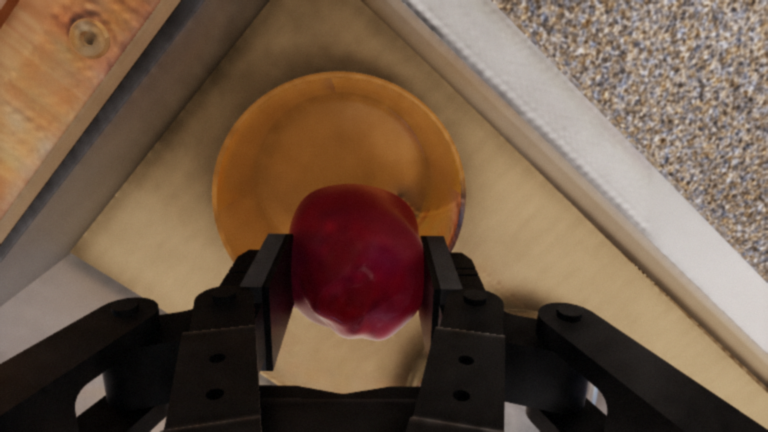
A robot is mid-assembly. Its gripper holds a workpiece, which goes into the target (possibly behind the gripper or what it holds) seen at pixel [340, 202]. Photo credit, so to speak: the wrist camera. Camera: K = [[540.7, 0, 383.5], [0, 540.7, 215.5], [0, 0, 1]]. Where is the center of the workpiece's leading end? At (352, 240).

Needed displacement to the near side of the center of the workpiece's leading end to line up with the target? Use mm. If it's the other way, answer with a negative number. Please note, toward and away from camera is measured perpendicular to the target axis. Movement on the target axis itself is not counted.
11.1
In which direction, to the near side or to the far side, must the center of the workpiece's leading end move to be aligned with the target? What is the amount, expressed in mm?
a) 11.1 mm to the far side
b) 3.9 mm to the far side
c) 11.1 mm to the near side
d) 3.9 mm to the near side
c
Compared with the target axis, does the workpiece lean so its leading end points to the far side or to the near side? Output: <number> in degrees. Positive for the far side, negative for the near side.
-5
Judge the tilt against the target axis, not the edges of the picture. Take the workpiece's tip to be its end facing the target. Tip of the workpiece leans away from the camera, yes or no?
No
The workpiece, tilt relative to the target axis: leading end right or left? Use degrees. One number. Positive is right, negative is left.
-5
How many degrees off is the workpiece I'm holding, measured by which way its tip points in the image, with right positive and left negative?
-5°
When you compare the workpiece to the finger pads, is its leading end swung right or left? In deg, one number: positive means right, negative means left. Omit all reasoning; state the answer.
-8
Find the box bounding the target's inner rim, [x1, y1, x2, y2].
[218, 78, 459, 308]
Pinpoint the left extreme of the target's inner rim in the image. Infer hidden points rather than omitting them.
(217, 201)
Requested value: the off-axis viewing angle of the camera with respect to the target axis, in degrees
16 degrees
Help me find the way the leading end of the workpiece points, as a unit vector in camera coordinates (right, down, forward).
[-0.16, -0.38, 0.91]
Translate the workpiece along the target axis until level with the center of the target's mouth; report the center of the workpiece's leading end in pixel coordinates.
(352, 234)
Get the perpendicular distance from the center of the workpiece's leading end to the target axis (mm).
11.8 mm
